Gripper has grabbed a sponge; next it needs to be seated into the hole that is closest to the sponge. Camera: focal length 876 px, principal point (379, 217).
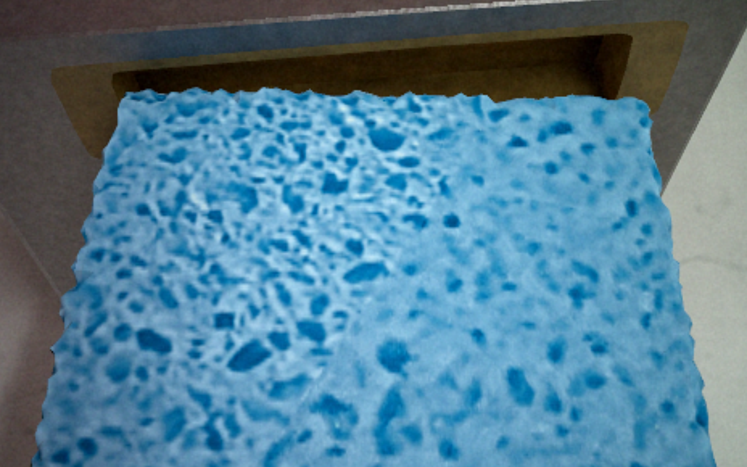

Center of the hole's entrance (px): (377, 93)
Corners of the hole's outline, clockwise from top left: (106, 70), (640, 31), (610, 112), (136, 149)
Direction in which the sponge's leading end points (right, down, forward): [0.02, -0.83, 0.55]
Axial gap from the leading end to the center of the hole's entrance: 5.8 mm

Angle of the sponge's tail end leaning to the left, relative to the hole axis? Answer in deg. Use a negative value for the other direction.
7

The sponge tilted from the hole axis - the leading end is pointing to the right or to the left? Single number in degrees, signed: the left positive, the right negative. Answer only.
-7

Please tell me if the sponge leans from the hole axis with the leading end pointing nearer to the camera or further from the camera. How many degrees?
2° further

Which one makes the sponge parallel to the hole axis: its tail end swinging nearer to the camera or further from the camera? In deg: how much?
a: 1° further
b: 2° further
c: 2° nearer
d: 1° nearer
b

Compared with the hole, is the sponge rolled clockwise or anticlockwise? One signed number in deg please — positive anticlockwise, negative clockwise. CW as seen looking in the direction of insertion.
0
